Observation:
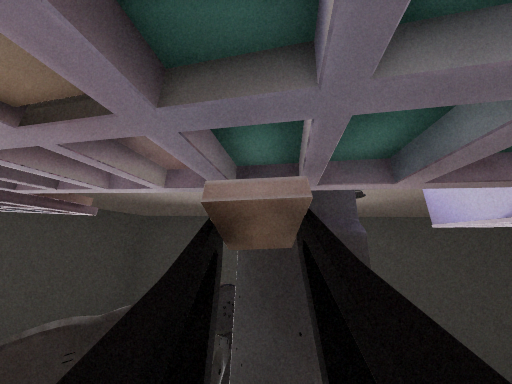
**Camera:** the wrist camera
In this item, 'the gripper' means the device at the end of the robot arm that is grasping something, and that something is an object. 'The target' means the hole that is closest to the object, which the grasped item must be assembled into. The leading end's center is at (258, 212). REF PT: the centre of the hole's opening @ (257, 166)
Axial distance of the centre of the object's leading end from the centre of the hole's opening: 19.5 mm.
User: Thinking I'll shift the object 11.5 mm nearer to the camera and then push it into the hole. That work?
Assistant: No. Swing the object's tail end 3° to the left and 21° further from the camera, pivoting on its leading end. Roll it 8° anticlockwise, as seen from its tail end. Then make that move, and slide it straight in.

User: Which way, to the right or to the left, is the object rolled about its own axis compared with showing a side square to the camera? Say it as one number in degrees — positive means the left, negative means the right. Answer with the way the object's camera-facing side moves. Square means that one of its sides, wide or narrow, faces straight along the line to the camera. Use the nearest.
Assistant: 1

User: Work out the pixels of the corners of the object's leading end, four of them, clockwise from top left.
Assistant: (204, 180), (307, 175), (289, 231), (229, 234)

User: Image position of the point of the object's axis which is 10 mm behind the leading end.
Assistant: (258, 231)

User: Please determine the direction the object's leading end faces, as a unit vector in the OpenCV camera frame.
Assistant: [-0.02, -0.80, 0.59]

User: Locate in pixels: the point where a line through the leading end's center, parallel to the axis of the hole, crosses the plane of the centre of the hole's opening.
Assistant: (259, 175)
